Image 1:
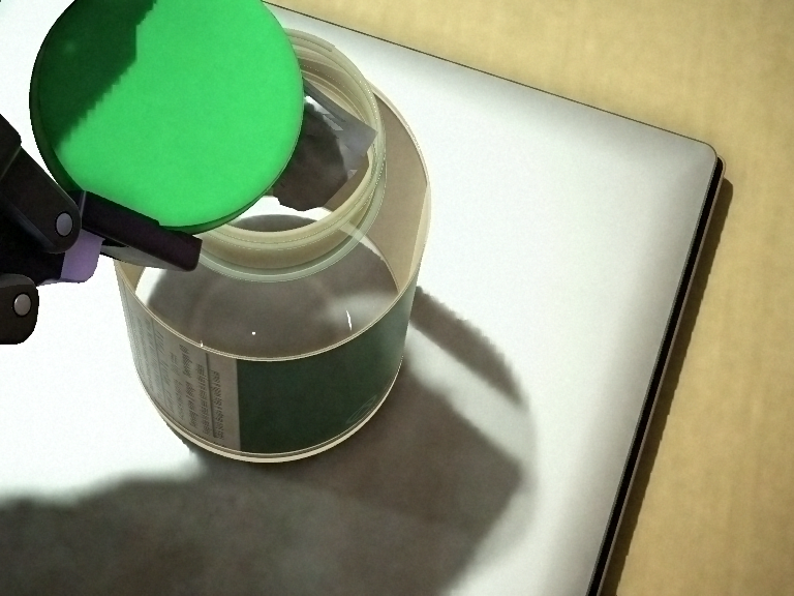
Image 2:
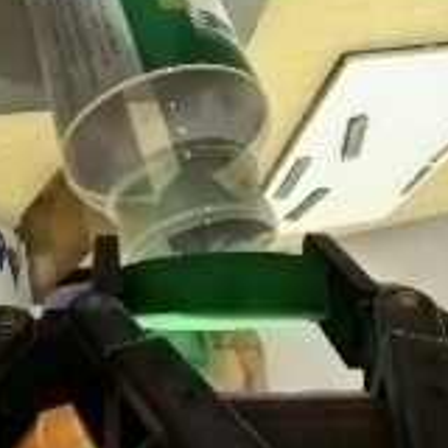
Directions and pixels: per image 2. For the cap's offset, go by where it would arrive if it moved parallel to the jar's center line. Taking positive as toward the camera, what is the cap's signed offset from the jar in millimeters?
+22.8 mm

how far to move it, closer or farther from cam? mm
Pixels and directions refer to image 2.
farther, 22.8 mm

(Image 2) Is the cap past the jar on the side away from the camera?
No

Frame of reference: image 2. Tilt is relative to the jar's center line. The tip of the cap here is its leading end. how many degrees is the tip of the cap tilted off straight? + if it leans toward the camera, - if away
+9°

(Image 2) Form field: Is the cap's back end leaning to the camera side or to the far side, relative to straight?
The back end leans 9° to the far side.

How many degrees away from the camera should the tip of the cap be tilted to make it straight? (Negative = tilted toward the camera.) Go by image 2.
9°

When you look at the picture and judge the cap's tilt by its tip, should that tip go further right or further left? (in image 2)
The tip should go further left.

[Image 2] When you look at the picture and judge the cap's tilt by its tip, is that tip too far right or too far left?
The tip is too far right.

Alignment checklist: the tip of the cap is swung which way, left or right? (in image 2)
right
